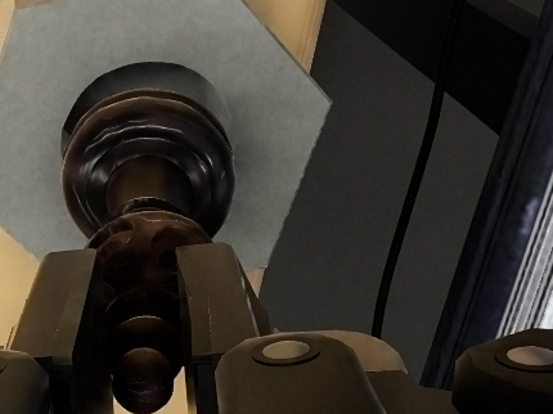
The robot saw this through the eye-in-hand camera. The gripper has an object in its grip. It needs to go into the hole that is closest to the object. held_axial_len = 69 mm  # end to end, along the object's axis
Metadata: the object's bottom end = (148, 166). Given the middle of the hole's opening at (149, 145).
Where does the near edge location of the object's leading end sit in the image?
(119, 89)
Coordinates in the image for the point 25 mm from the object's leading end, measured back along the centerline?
(147, 230)
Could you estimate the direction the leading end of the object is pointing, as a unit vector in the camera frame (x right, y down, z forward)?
[-0.02, -0.37, 0.93]
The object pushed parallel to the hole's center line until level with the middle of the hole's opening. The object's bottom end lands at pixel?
(136, 133)
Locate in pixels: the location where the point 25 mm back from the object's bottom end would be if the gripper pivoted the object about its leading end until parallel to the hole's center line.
(171, 226)
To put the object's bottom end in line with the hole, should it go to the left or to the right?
Right
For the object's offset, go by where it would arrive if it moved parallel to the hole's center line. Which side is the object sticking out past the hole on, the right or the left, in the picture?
left
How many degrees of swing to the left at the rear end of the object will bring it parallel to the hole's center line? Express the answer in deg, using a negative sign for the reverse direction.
-7.7
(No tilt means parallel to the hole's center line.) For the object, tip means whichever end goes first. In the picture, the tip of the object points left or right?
right
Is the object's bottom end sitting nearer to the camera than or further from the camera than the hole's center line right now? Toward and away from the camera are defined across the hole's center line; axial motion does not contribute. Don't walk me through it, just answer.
Nearer
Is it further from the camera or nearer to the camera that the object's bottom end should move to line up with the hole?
Further
